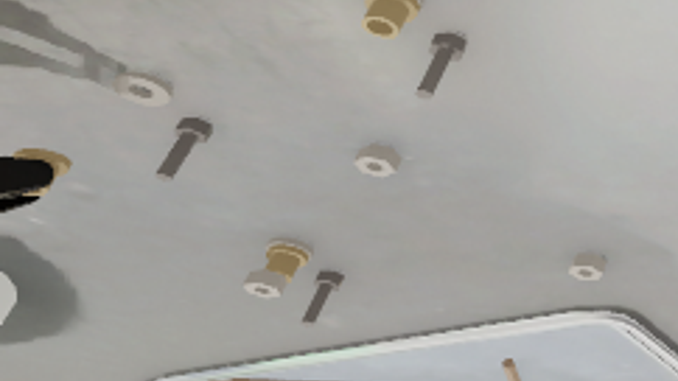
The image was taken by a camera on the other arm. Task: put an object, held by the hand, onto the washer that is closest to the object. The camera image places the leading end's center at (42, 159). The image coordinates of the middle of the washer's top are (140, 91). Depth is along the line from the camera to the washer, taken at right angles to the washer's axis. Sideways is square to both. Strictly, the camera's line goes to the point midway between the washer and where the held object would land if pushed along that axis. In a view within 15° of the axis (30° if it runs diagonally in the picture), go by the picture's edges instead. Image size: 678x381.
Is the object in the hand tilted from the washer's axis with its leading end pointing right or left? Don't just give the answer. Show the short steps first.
Leading end at (42, 159)
10 mm back along its center line: (24, 191)
If it were straight, that would be at (19, 190)
The difference has a component of 5.1 px right
At about 4.22 px/mm, that's 5.1 / 4.22 = 1.2 mm
Its rear end leans asin(1.2 / 10) = 7° that way, so its leading end points left
Answer: left
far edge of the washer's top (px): (132, 102)
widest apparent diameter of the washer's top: 60 px
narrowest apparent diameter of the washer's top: 25 px
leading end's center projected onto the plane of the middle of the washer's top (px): (100, 84)
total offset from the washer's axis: 11.1 mm
